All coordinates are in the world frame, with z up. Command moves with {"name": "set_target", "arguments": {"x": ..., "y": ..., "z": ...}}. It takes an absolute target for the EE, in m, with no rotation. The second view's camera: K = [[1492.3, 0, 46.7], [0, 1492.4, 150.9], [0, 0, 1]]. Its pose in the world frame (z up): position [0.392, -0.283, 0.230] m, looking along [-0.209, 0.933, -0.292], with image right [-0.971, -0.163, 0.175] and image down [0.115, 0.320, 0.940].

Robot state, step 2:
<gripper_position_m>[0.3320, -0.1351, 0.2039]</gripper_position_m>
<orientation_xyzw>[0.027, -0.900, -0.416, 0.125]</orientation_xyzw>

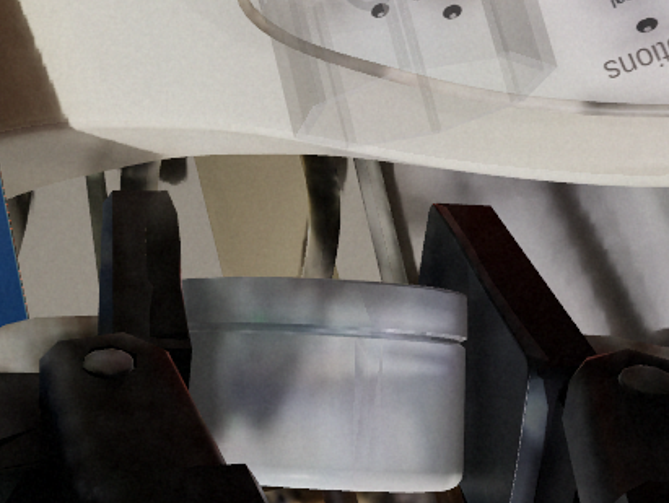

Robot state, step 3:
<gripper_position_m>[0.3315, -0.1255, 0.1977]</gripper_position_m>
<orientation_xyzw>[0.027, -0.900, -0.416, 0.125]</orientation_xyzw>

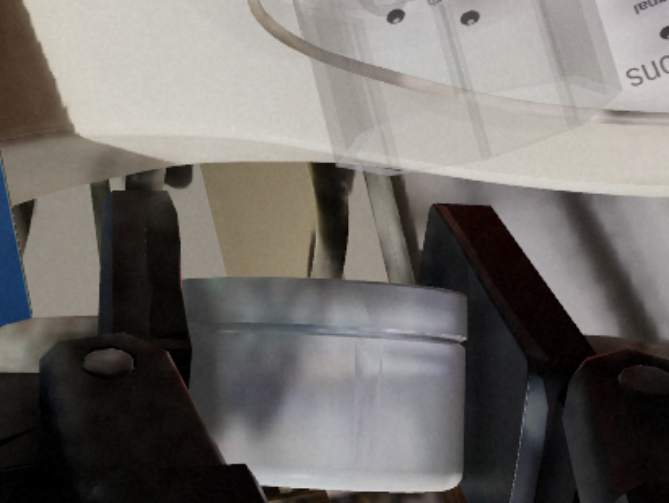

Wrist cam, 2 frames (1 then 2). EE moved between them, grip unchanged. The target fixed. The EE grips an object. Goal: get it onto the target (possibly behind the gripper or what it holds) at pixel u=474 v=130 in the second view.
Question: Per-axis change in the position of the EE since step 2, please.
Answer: [-0.0005, 0.0096, -0.0062]

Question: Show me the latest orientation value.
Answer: [0.027, -0.900, -0.416, 0.125]
